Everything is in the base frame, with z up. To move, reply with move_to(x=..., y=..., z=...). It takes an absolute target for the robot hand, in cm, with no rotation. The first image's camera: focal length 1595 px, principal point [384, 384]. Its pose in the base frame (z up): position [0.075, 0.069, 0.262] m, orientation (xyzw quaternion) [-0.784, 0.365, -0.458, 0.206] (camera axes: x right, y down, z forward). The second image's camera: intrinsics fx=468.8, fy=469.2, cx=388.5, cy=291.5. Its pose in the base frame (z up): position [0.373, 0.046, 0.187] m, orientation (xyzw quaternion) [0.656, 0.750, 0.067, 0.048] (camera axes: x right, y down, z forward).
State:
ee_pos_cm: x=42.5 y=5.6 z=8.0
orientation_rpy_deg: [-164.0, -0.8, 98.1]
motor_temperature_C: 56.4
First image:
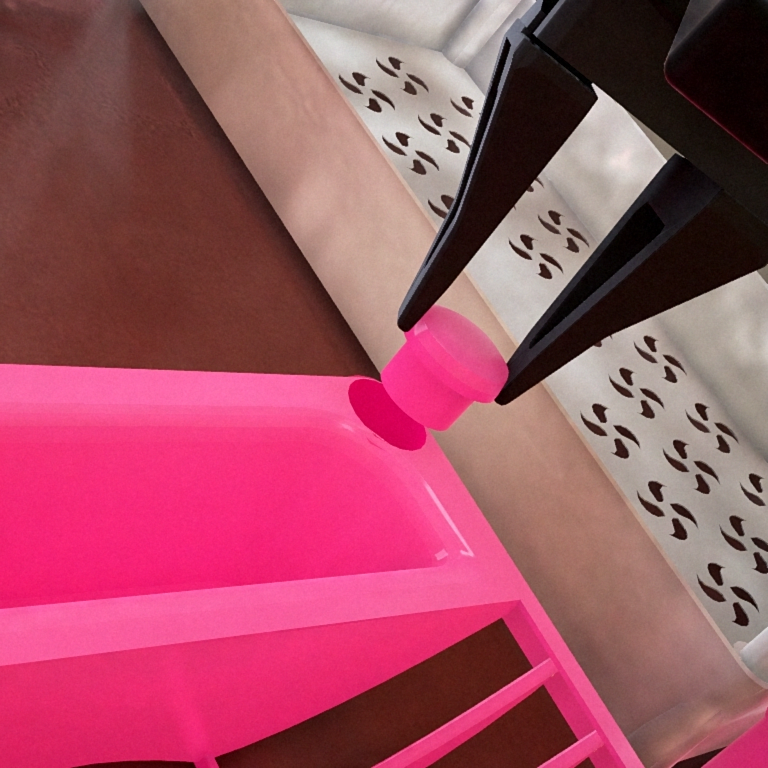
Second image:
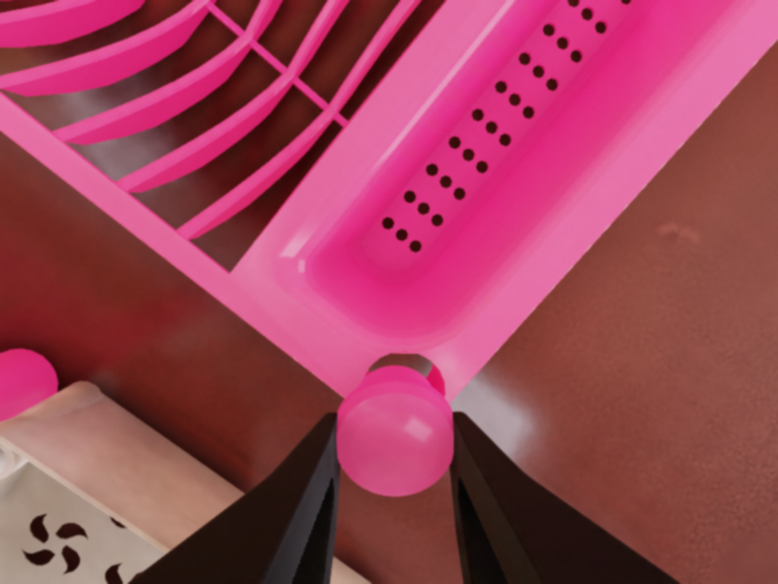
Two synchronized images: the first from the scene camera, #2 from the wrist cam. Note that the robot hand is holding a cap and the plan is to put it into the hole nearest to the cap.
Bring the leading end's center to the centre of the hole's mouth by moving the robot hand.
move_to(x=42.5, y=5.9, z=7.1)
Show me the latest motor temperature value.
56.4 C
